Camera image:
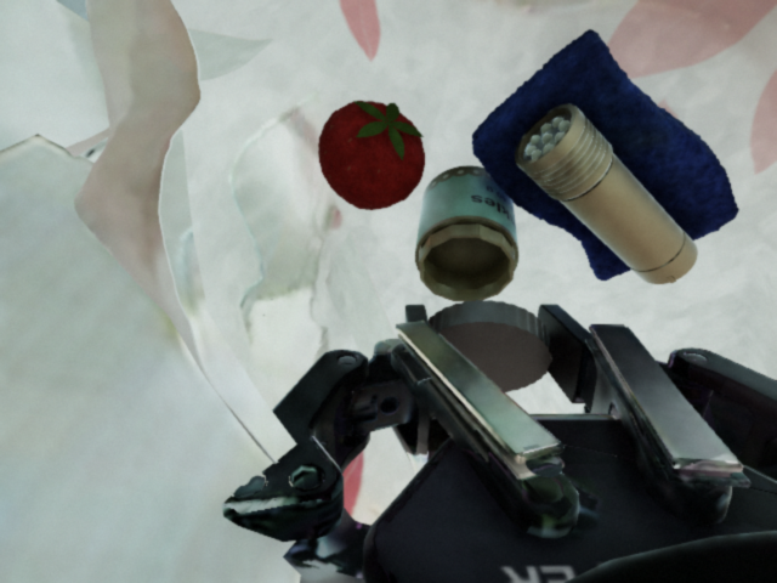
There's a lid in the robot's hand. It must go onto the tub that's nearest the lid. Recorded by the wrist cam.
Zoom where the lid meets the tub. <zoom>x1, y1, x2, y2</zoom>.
<zoom>390, 200, 590, 400</zoom>
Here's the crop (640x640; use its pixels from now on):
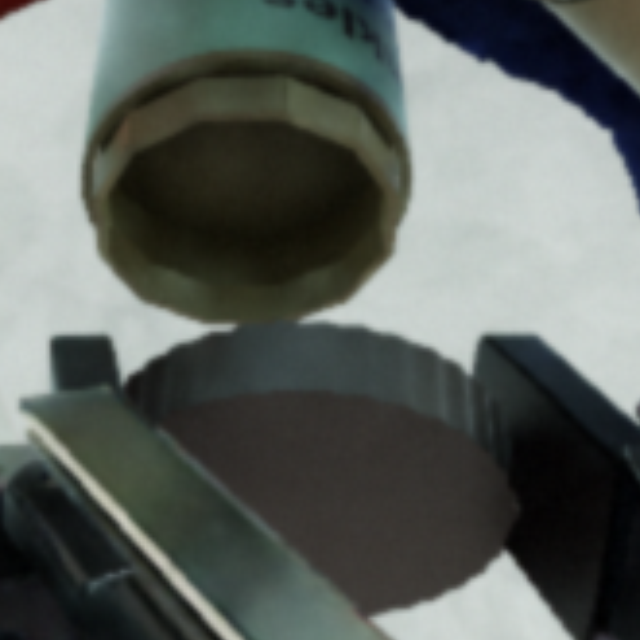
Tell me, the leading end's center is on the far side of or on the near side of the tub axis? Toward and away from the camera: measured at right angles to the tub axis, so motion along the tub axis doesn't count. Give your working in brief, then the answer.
Leading end at (298, 450), tub at (242, 228)
Gap along the axis ≈ 34.9 mm
Pushed straight on, it lands at (293, 245)
Its miss has a component of 17.7 px to the far side
Scale that way ≈ 5.07 px/mm
Offset = 17.7 / 5.07 = 3.5 mm
So: far side
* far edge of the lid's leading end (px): (296, 556)
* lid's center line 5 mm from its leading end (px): (298, 484)
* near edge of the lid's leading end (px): (301, 318)
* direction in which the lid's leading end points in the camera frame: [0.14, -0.74, 0.66]
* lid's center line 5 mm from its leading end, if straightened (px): (299, 484)
